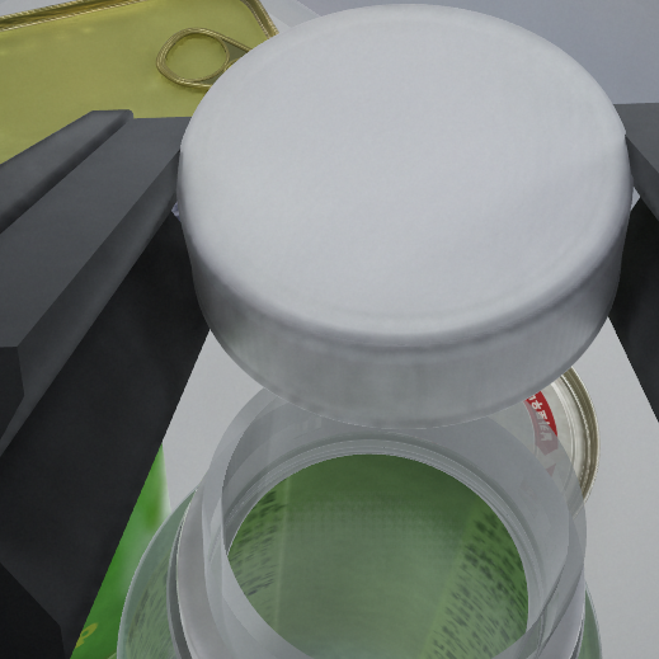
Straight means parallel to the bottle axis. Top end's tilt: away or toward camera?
toward

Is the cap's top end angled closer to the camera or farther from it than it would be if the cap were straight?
It's angled closer to the camera.

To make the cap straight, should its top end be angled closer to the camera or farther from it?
It should be angled farther from the camera.

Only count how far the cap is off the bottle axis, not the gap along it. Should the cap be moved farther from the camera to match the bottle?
No

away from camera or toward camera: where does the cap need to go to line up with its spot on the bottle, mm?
toward camera, 22.5 mm

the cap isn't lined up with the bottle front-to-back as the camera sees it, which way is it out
back, away from the camera

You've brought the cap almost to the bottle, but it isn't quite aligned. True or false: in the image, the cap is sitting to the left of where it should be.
True

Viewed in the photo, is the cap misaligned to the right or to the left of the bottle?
Left

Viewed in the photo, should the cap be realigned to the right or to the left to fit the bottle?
Right

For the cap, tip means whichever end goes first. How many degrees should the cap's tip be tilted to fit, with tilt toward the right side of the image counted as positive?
-7°

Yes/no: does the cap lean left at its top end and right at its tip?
yes
